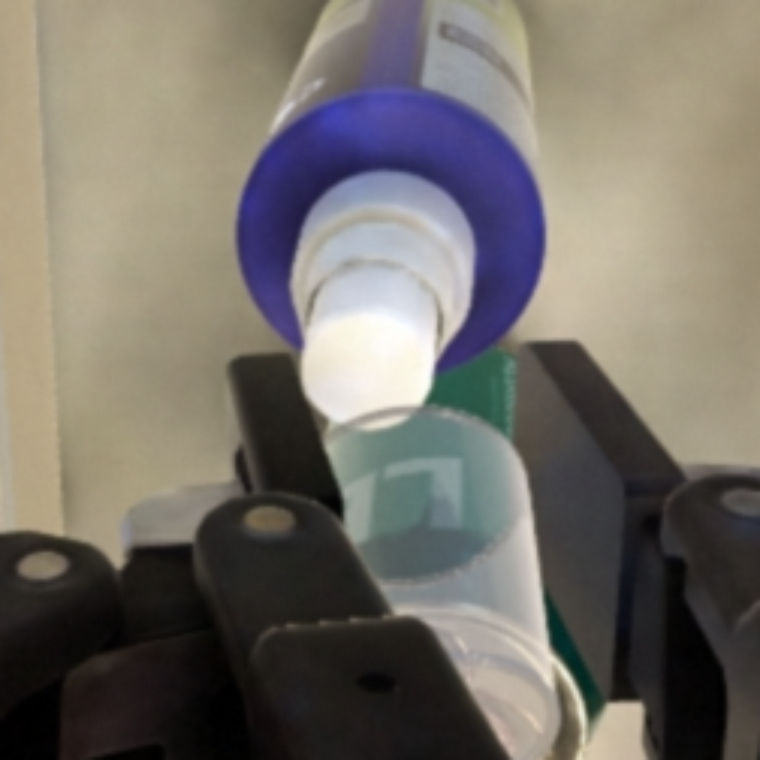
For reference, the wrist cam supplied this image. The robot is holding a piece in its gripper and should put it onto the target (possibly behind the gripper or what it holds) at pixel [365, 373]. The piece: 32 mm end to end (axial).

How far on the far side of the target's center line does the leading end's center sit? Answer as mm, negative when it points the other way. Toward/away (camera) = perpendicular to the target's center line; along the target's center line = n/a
-6
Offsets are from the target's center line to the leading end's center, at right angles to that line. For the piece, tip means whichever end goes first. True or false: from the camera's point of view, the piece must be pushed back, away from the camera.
True
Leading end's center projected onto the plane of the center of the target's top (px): (419, 339)
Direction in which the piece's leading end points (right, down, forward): [0.02, -0.56, 0.83]
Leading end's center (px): (404, 497)
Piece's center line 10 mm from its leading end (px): (419, 563)
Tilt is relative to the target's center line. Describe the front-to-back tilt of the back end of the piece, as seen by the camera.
Leaning away from the camera
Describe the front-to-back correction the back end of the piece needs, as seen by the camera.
Leaning toward the camera
